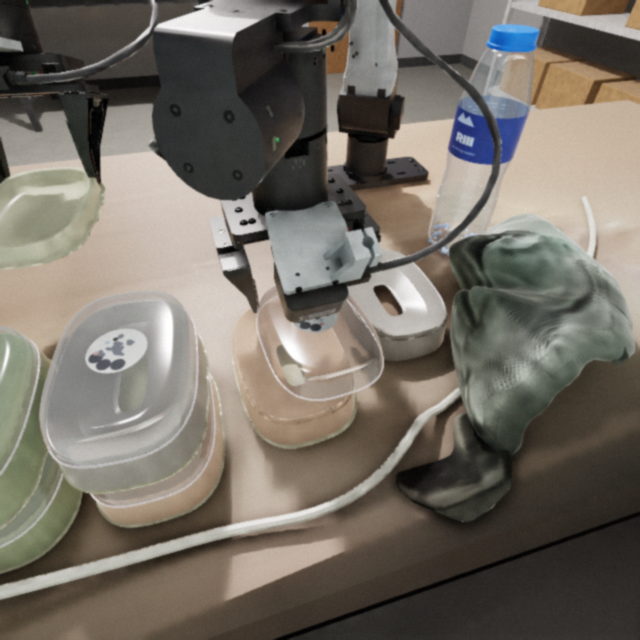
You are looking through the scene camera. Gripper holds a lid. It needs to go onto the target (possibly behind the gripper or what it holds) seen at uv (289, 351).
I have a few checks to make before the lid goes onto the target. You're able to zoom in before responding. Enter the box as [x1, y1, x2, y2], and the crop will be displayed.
[190, 220, 470, 500]
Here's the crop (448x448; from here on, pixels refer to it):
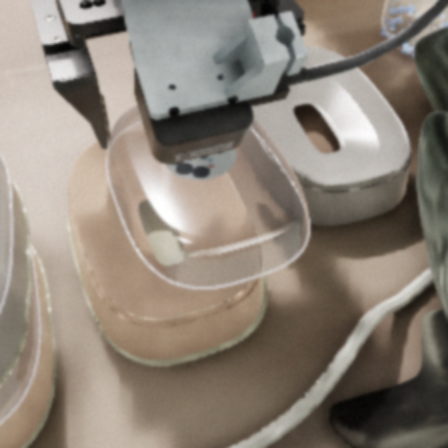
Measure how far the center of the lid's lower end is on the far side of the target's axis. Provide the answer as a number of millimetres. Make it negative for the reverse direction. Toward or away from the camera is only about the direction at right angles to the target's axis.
7
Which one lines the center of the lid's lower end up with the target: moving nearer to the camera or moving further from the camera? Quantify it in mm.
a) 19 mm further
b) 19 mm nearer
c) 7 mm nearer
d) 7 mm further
c
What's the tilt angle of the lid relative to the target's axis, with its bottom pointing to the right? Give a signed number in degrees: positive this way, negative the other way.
2
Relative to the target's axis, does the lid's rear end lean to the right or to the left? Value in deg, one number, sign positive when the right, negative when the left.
-2
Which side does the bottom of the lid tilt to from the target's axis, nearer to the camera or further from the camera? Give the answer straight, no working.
Nearer
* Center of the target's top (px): x=159, y=209
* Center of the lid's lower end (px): x=201, y=186
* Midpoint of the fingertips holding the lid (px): x=173, y=123
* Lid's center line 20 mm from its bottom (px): x=200, y=158
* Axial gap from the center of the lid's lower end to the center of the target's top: 10 mm
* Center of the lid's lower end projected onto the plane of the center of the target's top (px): x=201, y=198
